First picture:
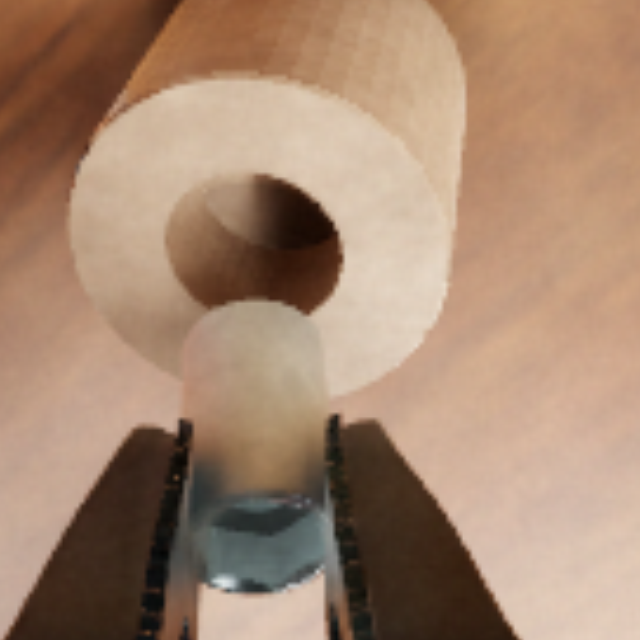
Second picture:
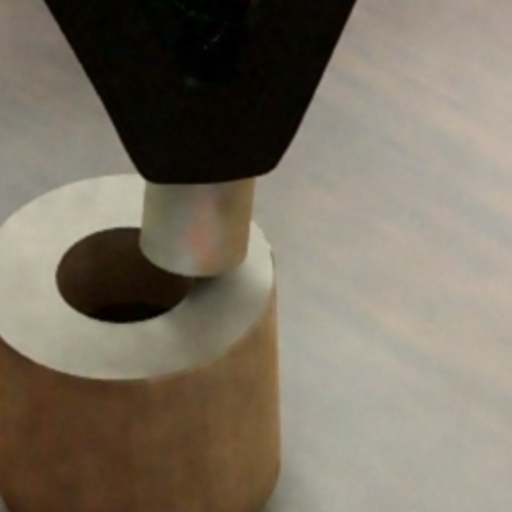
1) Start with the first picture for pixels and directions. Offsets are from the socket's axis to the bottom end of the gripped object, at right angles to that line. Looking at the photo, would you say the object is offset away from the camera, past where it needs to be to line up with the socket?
Yes

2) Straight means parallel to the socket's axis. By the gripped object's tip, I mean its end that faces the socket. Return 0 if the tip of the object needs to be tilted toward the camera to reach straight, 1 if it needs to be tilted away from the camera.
1

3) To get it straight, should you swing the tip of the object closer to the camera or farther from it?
farther

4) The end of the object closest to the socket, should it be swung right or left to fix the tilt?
It should be swung right.

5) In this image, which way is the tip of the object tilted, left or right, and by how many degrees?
Left, 14.4 degrees

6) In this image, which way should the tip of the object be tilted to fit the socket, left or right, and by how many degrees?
Right, 14.4 degrees

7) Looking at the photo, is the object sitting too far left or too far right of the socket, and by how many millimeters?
Too far right, 3 mm
